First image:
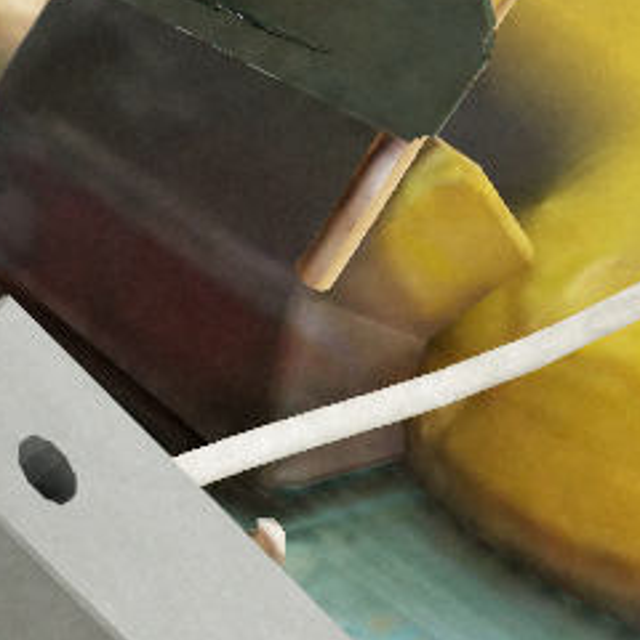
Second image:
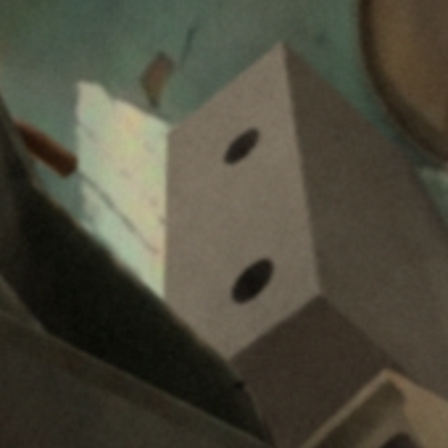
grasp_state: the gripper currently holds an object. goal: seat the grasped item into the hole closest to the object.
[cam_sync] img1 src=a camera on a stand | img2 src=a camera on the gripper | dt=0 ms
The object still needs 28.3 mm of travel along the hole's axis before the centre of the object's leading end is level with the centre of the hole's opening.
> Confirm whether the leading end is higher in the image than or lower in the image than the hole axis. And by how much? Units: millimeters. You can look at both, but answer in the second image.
lower, 4.8 mm
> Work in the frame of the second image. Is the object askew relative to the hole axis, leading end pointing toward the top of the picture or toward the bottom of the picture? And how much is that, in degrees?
up, 10 deg
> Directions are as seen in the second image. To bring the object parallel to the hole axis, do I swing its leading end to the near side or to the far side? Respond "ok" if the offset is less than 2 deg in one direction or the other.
near side
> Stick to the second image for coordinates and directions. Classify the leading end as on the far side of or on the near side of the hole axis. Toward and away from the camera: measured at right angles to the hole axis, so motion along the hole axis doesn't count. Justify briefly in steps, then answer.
The second image: leading end at (70, 166), hole at (252, 281)
The first image: leading end at (311, 278), hole at (47, 469)
Let g be the gap along the axis, d the offset away from the second image's camera, and s the offset downward in the second image
s ≈ 4.8 mm
In the second image it looks 27.5 mm out along the axis: 0.88 g + 0.48 d - 0.01 s = 27.5
In the first image it looks 1.1 mm across the axis (down is positive): 0.76 d - 0.65 s = 1.1
Solving: g = 28.3 mm, d = 5.6 mm
Final answer: far side
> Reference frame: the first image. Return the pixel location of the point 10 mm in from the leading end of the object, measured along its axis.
(368, 189)
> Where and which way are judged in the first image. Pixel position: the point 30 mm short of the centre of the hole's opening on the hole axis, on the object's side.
(289, 279)
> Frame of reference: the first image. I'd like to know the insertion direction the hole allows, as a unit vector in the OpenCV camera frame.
[-0.71, 0.57, 0.41]
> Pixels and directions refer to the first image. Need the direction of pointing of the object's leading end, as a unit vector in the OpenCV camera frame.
[-0.48, 0.77, 0.41]
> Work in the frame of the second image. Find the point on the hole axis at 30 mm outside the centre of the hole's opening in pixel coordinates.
(94, 140)
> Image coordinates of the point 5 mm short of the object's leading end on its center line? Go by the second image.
(42, 151)
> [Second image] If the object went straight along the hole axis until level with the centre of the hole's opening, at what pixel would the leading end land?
(215, 294)
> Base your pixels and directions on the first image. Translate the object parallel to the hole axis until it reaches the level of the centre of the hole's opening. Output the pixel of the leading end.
(88, 453)
